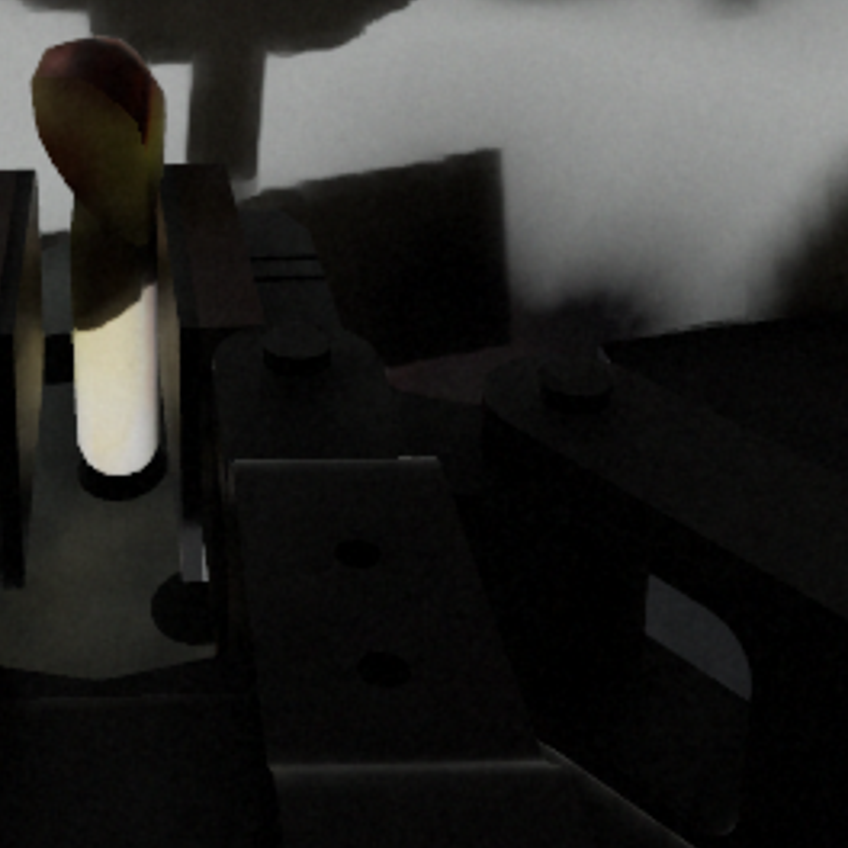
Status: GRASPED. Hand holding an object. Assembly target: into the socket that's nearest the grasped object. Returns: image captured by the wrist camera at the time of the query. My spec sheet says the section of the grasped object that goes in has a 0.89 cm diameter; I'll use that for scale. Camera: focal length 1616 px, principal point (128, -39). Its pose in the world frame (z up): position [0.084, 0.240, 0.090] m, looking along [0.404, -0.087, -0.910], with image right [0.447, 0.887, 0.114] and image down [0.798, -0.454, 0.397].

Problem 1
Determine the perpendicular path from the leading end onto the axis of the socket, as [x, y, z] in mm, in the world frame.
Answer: [0.0, 0.0, 0.6]
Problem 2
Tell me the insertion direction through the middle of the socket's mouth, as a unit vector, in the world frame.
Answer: [0.94, -0.33, 0.00]
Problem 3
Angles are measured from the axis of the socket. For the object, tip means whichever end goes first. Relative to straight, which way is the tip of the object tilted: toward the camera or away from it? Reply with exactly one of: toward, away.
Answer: away
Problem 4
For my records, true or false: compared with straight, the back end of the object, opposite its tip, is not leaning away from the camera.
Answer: True
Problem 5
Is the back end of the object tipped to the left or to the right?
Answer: right
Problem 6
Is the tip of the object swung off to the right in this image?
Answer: No.
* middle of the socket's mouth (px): (122, 468)
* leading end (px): (119, 447)
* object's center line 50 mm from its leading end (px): (108, 96)
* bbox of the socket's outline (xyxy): [77, 437, 167, 500]
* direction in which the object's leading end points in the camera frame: [0.02, 0.82, 0.58]
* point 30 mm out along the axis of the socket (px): (84, 240)
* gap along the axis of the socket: 2.4 mm
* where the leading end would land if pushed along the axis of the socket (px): (122, 464)
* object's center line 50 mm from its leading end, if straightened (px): (52, 44)
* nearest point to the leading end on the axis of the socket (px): (119, 451)
